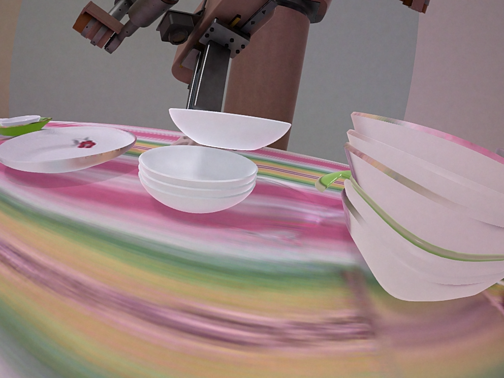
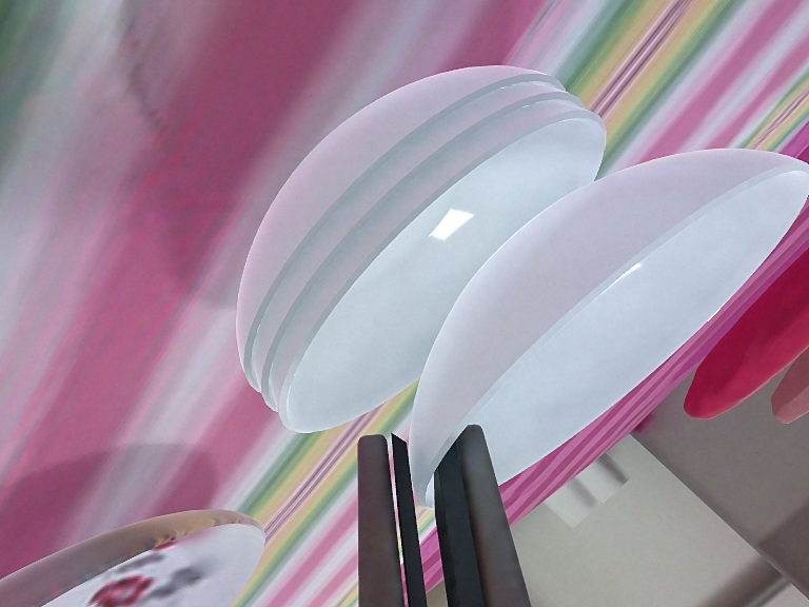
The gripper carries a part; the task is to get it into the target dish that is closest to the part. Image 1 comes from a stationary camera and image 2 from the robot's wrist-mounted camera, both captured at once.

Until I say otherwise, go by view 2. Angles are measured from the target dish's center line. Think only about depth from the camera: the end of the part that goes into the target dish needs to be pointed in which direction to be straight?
Toward the camera
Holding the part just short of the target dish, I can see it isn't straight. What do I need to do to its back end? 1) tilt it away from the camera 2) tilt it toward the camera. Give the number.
1
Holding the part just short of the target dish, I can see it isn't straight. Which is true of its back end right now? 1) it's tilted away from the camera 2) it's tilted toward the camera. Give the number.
2
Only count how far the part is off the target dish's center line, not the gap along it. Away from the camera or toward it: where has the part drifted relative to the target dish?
Toward it
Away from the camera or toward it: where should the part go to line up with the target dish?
Away from it
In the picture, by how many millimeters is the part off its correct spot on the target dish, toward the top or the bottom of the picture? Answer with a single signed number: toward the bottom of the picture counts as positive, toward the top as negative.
-13 mm
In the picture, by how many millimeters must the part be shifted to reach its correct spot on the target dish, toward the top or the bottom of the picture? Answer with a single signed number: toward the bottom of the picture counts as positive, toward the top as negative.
+13 mm
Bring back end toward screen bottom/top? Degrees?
Toward screen top, 3°
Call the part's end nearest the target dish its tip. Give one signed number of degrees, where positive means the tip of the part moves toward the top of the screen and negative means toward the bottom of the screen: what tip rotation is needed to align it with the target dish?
-3
